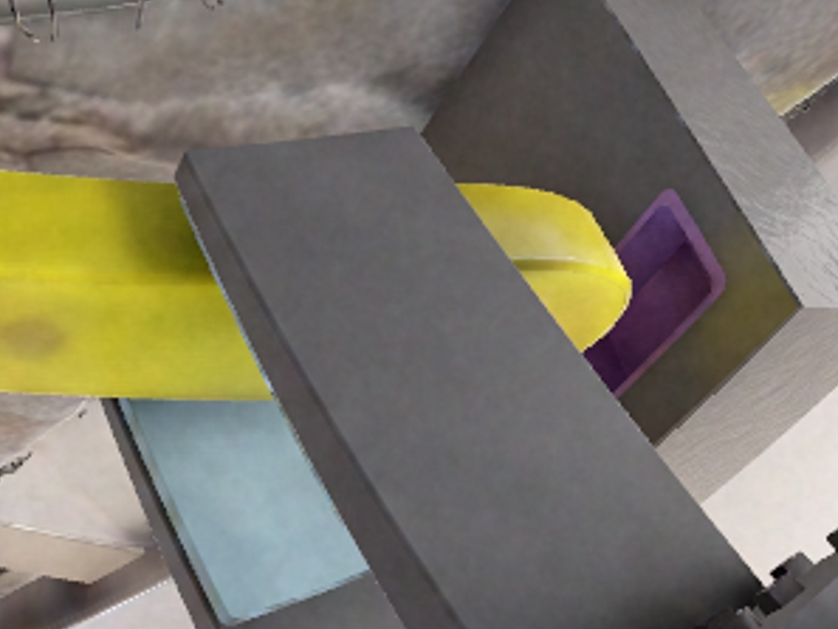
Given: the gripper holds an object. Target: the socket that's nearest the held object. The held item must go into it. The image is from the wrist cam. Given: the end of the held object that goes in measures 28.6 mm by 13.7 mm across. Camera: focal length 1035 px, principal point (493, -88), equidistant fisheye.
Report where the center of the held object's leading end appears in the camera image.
(597, 290)

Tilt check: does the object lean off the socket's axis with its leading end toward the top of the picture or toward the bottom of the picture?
up

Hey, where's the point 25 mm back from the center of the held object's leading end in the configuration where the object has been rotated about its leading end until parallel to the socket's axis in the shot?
(459, 276)

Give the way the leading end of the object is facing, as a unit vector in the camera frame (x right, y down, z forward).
[0.80, 0.19, 0.57]

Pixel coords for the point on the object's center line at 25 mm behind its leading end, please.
(459, 296)

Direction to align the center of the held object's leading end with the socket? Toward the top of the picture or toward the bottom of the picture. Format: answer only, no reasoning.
down

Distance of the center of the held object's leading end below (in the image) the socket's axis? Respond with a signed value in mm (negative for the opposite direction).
-2.5

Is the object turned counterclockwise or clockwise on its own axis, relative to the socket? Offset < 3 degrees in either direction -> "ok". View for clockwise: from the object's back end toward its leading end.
ok

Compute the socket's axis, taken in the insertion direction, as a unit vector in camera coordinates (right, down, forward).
[0.80, 0.29, 0.52]

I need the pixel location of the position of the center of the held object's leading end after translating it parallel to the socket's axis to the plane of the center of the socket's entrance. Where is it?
(659, 295)

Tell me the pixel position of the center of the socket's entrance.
(629, 308)

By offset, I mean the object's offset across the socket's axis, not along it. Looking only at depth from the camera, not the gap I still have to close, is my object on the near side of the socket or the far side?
It's on the near side.

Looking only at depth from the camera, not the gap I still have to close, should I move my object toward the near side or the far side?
Toward the far side.

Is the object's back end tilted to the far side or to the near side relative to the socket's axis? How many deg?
1 degree to the near side
